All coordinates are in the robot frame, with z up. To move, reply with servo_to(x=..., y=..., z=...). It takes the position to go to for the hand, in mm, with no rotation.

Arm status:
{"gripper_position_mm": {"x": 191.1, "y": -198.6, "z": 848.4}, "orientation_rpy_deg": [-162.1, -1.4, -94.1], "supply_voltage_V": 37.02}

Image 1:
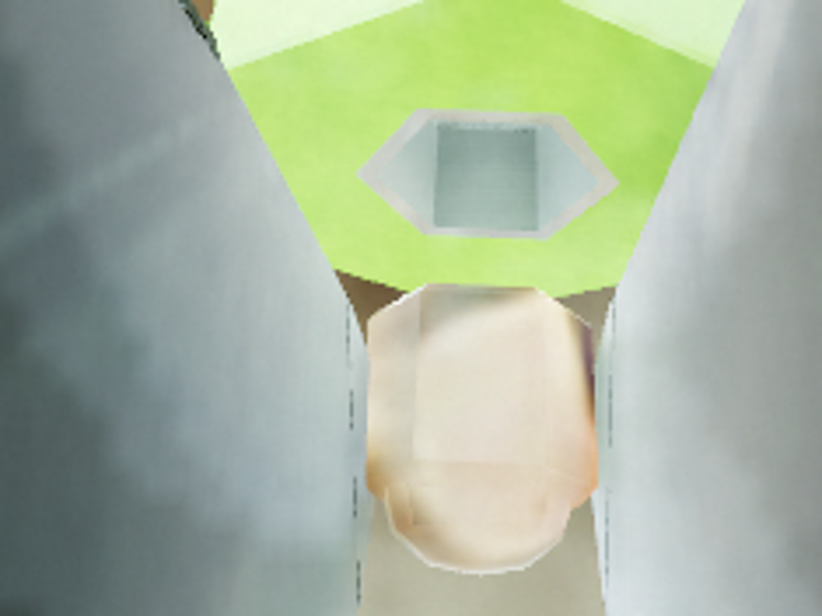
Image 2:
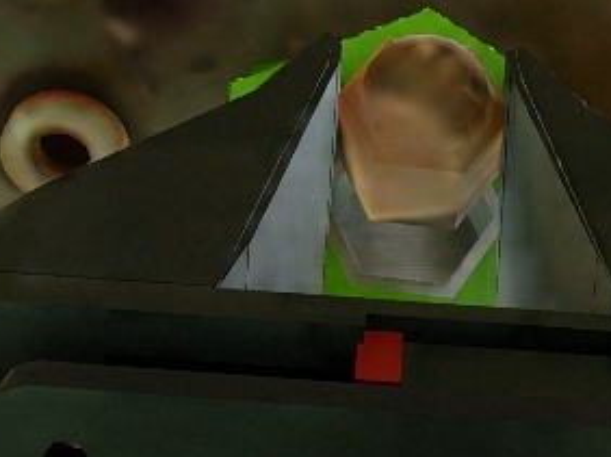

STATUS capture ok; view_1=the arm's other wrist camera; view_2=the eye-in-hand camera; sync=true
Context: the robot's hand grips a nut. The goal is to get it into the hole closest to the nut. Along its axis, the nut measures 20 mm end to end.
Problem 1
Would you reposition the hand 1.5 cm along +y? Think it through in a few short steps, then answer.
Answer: Now at {"x": 191.1, "y": -198.6, "z": 848.4}
Move by {"x": 0.0, "y": 15.0, "z": 0.0}
x: 191.1 + 0.0 = 191.1
y: -198.6 + 15.0 = -183.6
z: 848.4 + 0.0 = 848.4
Final answer: servo_to(x=191.1, y=-183.6, z=848.4)
